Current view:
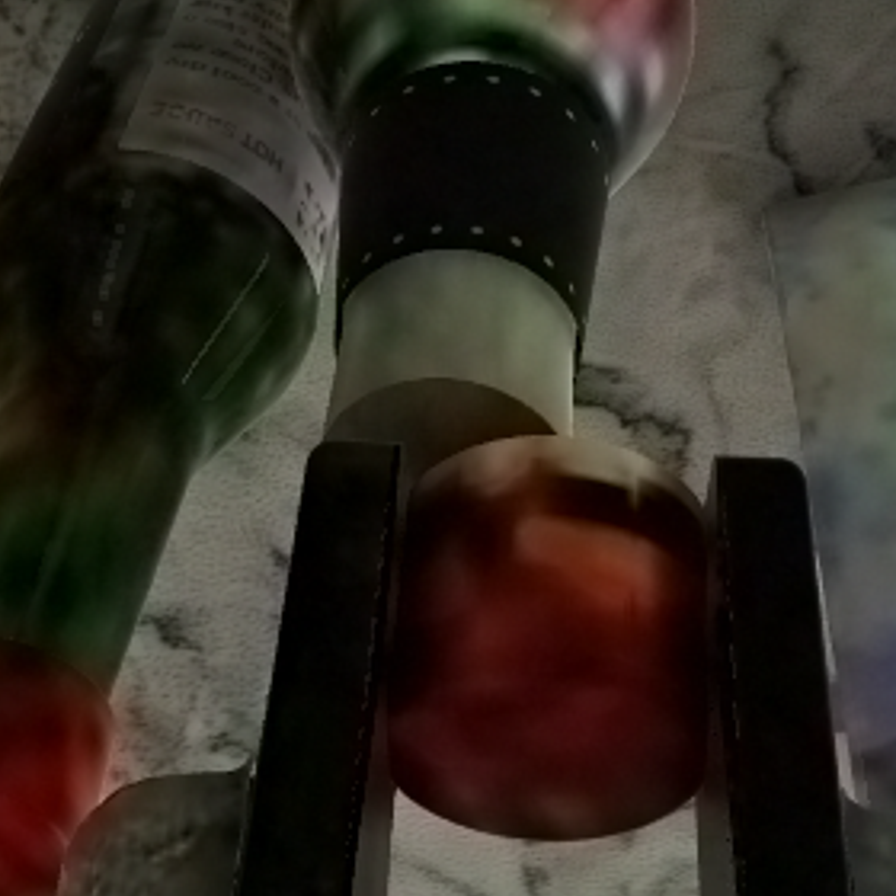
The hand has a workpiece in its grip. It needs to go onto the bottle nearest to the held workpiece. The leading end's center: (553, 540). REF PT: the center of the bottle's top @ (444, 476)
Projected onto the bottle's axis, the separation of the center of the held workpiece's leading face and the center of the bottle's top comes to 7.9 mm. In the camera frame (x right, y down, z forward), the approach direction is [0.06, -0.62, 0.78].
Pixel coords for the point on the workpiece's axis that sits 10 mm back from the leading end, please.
(548, 644)
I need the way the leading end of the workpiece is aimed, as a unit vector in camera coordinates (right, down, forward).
[0.08, -0.70, 0.71]
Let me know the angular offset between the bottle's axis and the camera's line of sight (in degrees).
42.8
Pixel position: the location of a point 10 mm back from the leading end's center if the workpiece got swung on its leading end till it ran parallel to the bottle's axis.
(550, 635)
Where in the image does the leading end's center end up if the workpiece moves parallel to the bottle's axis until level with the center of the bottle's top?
(554, 473)
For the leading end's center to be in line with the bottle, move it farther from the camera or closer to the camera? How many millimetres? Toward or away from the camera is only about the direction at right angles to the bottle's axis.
1 mm farther
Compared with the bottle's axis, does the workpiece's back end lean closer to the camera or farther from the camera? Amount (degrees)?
6.1° farther
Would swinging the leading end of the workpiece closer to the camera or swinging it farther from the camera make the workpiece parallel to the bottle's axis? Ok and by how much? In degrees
6.1° farther
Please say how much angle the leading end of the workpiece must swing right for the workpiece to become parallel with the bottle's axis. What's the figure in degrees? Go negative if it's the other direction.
-0.4
